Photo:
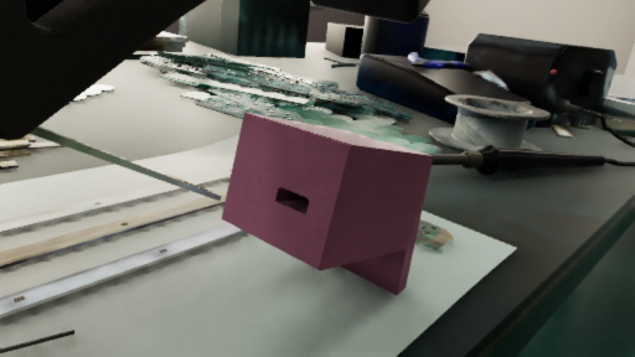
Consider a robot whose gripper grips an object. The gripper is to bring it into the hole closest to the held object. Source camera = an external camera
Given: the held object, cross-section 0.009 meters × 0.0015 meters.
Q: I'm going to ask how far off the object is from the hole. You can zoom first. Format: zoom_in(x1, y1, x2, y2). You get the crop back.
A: zoom_in(40, 0, 370, 330)
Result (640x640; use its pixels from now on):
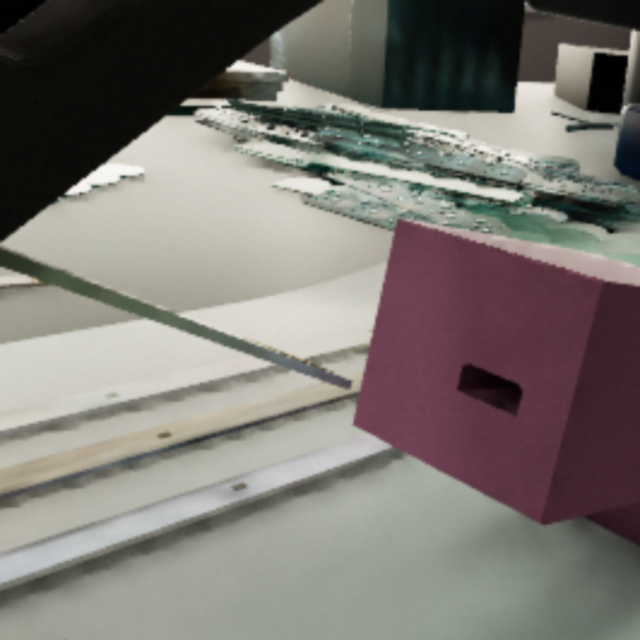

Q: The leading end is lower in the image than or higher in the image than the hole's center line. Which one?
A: higher

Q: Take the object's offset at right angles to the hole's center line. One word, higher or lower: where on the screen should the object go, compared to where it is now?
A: lower

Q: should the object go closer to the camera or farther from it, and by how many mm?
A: closer to the camera, 7.7 mm

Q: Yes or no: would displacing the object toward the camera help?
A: Yes

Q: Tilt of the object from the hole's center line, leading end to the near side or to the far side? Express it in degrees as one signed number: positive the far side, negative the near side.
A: 18

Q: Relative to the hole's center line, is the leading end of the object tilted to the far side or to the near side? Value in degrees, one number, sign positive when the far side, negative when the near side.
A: 18

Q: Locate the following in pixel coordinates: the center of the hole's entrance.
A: (489, 388)

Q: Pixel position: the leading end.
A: (324, 374)

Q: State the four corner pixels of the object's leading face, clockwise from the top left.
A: (300, 359), (353, 381), (349, 390), (296, 368)

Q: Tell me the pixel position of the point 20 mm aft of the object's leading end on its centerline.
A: (225, 338)

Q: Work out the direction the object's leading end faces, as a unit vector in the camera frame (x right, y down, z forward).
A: [0.33, 0.23, 0.92]

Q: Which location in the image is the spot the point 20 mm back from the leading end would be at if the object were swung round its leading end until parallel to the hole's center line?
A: (184, 376)

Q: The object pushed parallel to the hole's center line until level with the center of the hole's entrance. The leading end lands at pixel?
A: (450, 372)

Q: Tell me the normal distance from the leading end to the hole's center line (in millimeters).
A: 8.1
